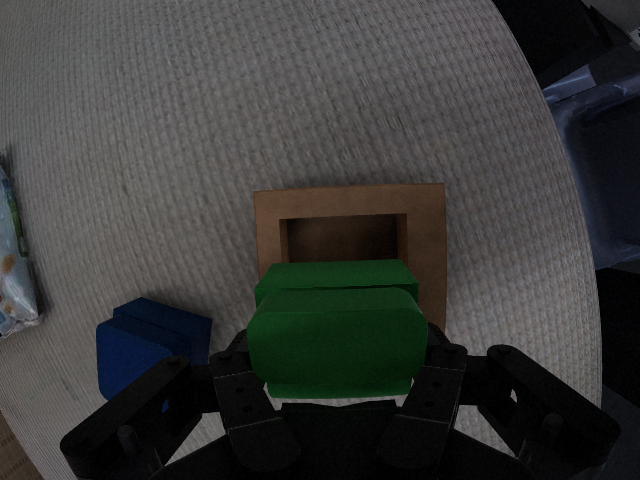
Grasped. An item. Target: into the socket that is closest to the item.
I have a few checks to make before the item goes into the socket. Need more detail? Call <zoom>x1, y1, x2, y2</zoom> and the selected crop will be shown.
<zoom>220, 130, 570, 480</zoom>
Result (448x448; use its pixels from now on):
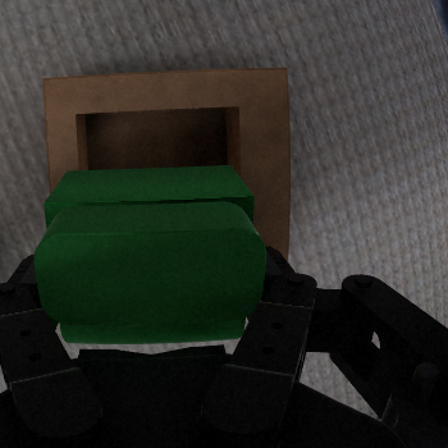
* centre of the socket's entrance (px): [161, 191]
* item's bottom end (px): [151, 243]
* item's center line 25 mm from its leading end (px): [151, 274]
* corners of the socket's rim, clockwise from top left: [75, 114], [239, 106], [240, 262], [86, 270]
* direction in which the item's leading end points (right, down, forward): [0.05, -0.19, 0.98]

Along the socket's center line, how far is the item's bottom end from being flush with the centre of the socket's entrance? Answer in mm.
Hard to tell when looking along the axis: probably 0 to 13 mm. A look from the side would help.
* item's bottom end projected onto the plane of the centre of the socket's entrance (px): [150, 238]
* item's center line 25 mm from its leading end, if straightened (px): [152, 266]

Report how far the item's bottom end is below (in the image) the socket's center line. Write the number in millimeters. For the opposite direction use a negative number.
19.8

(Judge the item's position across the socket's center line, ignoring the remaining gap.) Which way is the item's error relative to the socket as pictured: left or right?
Left

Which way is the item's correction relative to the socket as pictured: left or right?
Right

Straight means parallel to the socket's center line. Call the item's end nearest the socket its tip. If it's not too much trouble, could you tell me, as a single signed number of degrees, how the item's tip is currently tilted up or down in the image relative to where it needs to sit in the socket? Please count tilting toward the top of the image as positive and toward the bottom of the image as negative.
+7°

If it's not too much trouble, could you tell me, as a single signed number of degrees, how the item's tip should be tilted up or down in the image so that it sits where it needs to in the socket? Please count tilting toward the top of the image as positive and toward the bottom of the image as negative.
-7°
